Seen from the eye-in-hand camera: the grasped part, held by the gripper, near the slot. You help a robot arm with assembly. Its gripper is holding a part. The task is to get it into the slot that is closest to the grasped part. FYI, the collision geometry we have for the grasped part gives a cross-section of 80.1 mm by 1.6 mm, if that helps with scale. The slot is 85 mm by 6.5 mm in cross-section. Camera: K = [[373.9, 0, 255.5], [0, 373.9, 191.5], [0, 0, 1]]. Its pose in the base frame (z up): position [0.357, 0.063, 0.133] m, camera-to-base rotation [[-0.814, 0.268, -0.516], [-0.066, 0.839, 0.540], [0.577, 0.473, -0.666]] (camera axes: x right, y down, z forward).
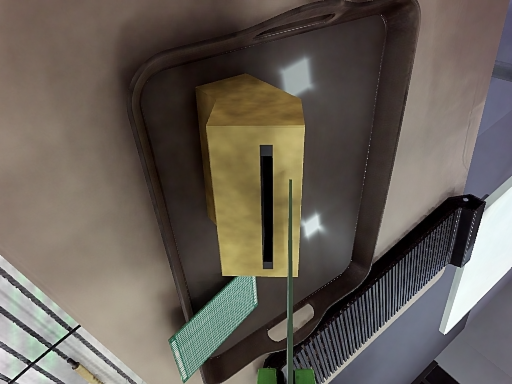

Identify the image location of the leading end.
[289, 232]

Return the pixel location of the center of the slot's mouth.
[267, 214]

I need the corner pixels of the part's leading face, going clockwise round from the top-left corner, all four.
[289, 179], [292, 179], [289, 275], [287, 275]

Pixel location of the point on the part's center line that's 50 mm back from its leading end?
[289, 297]

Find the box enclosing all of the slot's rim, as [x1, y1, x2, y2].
[260, 156, 272, 261]

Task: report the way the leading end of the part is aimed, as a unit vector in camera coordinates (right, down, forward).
[0.07, -0.59, 0.81]

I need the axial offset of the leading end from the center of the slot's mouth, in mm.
13.5 mm

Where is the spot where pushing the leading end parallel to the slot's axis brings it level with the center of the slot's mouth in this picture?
[289, 219]

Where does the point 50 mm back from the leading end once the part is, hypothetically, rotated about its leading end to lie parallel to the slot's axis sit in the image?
[291, 295]

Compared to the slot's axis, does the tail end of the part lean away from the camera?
Yes

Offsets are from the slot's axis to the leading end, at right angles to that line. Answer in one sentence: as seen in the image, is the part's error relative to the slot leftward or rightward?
Its error is rightward.

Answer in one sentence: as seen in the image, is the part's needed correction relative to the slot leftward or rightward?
Its needed correction is leftward.

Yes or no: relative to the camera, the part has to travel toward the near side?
Yes

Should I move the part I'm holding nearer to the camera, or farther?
I should move it nearer.

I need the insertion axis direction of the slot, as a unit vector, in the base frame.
[-0.62, -0.02, -0.79]

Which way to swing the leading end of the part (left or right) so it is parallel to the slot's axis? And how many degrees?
Left, 1°

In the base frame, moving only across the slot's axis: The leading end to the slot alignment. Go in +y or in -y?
-y
